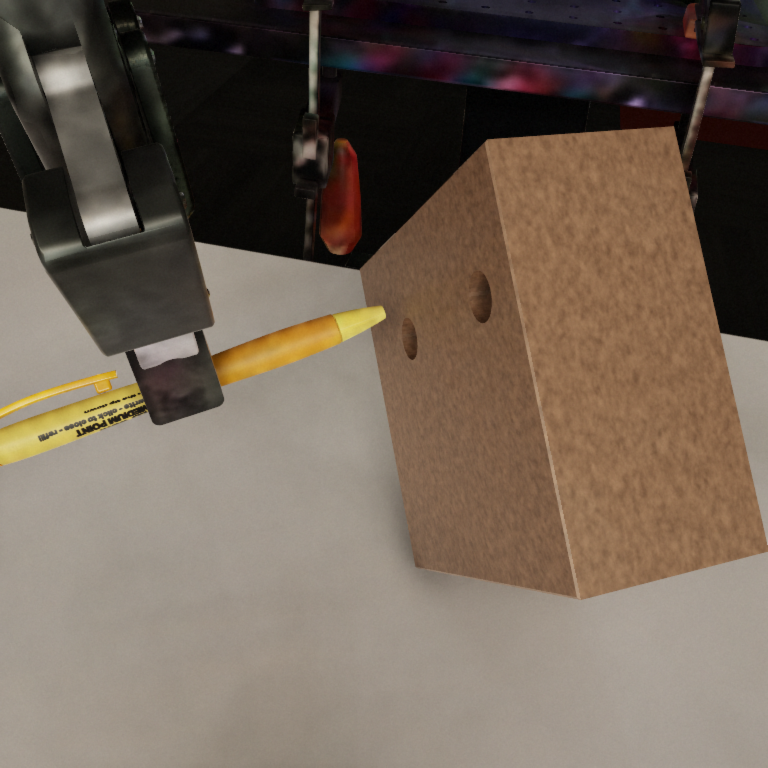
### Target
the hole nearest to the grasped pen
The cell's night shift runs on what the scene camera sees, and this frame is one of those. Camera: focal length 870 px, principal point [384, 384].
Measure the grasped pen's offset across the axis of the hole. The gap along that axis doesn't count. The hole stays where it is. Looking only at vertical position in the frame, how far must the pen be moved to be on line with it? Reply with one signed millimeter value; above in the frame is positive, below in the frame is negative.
-9.3 mm

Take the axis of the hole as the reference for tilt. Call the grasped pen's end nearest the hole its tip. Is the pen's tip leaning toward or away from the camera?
It's leaning toward the camera.

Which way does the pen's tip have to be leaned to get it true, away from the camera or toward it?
Away

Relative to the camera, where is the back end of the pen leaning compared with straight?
Away from the camera

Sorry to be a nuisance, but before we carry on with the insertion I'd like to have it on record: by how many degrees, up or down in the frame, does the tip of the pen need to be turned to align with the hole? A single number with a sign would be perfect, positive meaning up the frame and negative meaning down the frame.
-12°

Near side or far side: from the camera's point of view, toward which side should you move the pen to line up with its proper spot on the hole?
Near side

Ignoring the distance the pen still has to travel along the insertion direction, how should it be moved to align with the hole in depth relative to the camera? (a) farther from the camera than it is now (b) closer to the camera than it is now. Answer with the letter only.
b
